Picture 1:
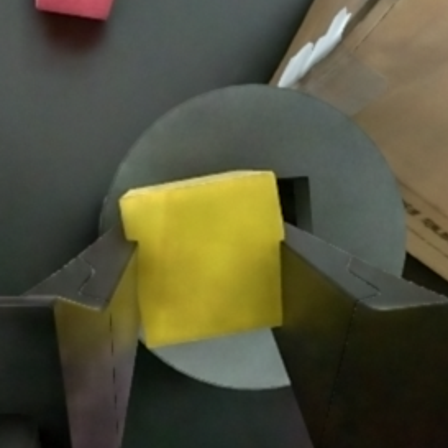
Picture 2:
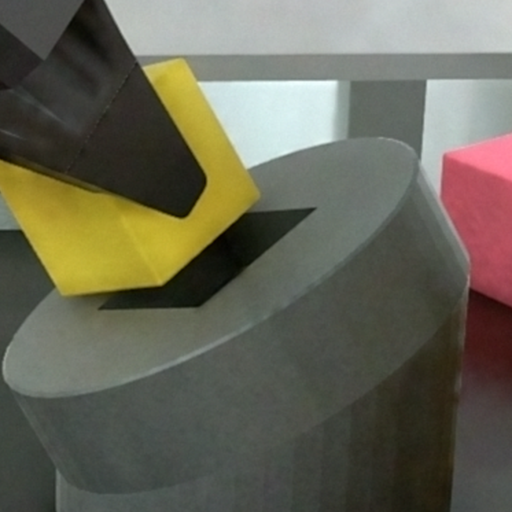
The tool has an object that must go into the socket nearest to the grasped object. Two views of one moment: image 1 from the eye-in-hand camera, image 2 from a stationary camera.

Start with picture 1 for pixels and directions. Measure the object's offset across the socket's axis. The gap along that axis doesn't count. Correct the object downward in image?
Yes
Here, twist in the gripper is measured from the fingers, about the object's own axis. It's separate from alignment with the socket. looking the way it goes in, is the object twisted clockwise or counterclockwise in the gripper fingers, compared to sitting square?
counterclockwise
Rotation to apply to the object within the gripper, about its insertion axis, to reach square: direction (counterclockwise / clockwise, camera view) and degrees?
clockwise, 9.9°
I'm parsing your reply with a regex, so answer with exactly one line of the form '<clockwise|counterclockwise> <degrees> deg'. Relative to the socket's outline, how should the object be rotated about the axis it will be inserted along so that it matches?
clockwise 4.7 deg
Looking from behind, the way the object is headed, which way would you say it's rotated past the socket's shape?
Counterclockwise.
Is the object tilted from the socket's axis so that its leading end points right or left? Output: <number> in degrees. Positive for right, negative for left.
0.6
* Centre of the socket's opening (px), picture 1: (254, 239)
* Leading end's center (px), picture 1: (193, 234)
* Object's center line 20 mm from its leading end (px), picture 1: (200, 248)
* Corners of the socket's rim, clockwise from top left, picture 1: (189, 186), (308, 175), (317, 291), (200, 302)
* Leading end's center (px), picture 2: (162, 249)
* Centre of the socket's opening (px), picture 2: (205, 259)
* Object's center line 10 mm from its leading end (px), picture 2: (139, 210)
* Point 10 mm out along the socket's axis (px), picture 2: (183, 218)
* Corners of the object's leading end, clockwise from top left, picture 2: (63, 300), (161, 213), (263, 196), (163, 288)
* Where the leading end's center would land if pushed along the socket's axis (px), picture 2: (164, 253)
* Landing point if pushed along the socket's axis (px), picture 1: (193, 234)
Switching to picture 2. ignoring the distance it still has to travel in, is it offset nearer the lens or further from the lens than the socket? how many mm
further from the lens, 18.1 mm
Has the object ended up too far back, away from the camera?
Yes
